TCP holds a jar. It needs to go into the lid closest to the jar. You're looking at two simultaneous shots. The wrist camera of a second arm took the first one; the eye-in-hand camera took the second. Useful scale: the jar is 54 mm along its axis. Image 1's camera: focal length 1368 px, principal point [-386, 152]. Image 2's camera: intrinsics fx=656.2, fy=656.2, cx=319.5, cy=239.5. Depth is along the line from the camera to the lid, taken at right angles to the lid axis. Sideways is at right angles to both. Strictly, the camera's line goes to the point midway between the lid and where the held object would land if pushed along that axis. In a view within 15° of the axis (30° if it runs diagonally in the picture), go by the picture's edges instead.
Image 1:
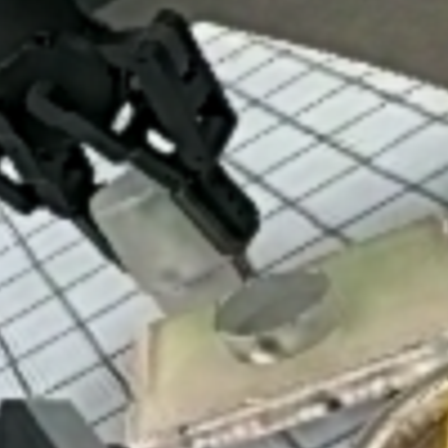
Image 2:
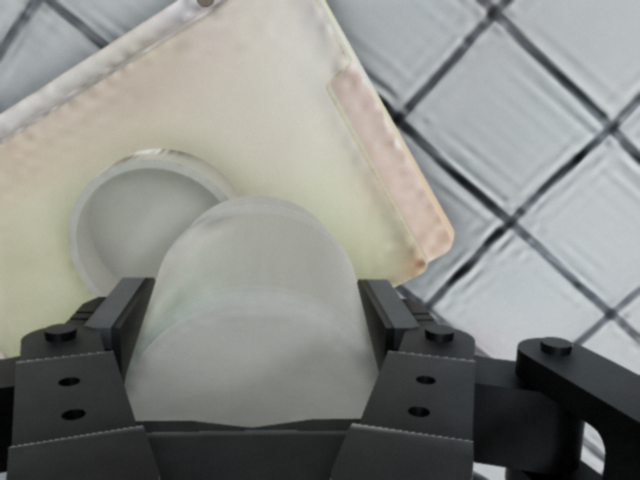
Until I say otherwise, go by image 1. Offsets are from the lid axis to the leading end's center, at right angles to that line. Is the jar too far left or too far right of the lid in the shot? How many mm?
Left, 17.5 mm
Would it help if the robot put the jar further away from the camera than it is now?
No
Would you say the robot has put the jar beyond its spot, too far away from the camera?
Yes
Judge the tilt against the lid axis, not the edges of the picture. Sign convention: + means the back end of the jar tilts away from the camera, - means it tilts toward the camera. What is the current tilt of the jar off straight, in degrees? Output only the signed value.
+6
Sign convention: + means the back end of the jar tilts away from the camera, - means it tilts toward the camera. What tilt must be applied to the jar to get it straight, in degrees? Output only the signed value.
-6
